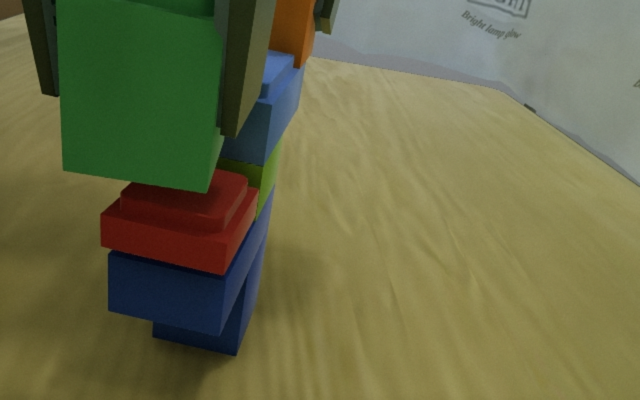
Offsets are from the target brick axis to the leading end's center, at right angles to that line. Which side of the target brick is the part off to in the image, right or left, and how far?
Left, 9.3 mm
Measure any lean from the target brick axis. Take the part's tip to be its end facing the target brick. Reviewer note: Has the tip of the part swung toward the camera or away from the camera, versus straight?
The tip has swung 2° away from the camera.
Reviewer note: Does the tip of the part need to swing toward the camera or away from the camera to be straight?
The tip needs to swing 2° toward the camera.
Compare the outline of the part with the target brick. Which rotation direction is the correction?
Clockwise
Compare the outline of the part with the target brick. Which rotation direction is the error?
Counterclockwise
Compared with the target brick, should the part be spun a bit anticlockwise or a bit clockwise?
clockwise
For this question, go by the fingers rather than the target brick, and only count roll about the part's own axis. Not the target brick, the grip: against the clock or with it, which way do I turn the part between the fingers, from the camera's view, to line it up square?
with
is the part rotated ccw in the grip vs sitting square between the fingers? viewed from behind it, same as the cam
yes
